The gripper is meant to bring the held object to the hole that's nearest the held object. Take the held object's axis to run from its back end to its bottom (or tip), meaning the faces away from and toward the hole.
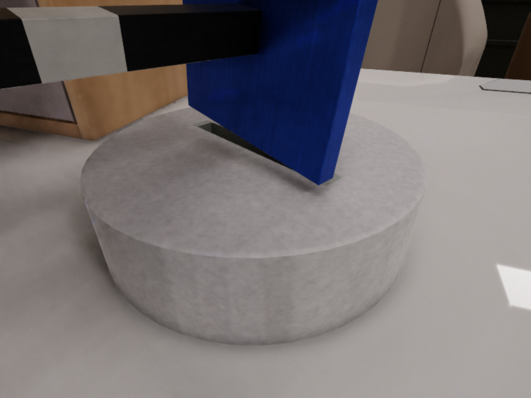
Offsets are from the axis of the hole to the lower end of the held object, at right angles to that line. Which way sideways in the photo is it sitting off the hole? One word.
left
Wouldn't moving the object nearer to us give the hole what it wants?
No
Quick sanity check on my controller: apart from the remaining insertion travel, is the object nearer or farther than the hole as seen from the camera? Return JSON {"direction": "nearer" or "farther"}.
{"direction": "nearer"}
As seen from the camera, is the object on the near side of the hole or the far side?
near
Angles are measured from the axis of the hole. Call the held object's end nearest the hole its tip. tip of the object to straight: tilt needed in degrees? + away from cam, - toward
-5°
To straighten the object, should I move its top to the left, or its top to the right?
Top to the left
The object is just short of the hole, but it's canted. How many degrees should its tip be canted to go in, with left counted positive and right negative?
-5°
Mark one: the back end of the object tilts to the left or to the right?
right
